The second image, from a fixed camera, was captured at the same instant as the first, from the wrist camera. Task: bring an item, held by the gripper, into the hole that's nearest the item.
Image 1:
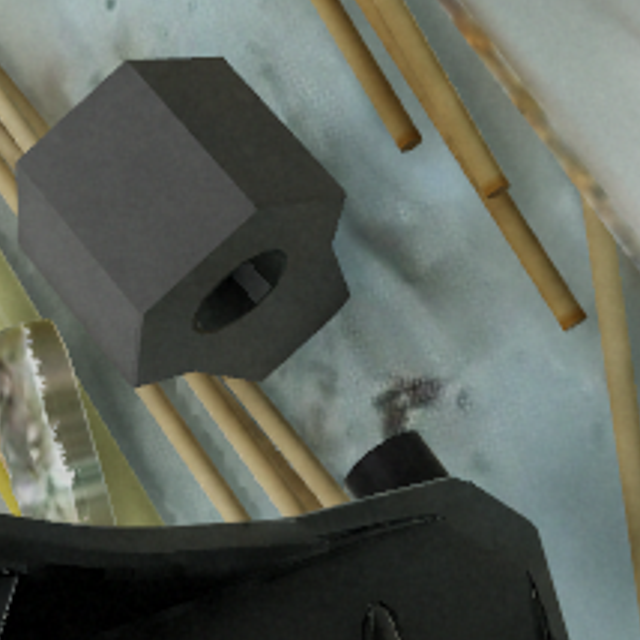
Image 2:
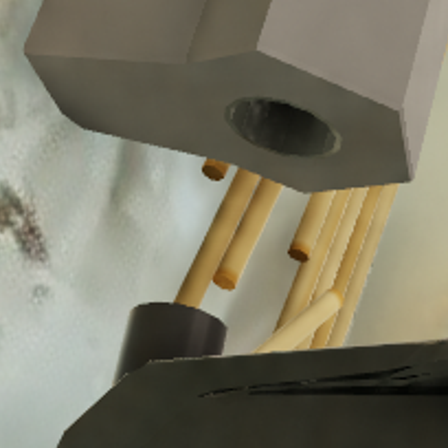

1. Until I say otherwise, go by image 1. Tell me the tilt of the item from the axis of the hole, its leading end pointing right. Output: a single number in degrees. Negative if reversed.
4
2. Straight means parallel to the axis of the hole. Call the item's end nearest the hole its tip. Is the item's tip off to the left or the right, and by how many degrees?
The right, 4°
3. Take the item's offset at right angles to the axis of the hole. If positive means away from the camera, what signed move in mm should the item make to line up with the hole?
-4.6 mm
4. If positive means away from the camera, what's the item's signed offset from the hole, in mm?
+4.6 mm
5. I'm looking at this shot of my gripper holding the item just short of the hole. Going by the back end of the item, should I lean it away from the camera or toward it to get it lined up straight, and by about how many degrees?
Away from the camera, 6°
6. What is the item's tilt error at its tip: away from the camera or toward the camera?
The tip is off by 6° away from the camera.
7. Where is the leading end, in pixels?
(382, 461)
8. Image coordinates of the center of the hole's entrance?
(240, 292)
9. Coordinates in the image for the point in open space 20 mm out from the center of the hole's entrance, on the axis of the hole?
(349, 421)
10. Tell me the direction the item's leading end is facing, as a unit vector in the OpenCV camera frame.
[-0.54, -0.72, 0.44]
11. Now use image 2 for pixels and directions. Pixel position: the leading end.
(178, 323)
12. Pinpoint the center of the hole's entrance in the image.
(282, 129)
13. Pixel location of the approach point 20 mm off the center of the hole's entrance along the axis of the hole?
(233, 291)
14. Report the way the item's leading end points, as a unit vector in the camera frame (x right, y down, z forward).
[0.12, -0.84, 0.52]
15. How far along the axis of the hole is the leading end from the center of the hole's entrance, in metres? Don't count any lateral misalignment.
0.0247 m
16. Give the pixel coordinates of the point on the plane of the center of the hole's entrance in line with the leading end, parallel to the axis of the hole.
(243, 120)
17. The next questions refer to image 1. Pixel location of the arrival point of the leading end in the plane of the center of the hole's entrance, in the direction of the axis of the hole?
(249, 304)
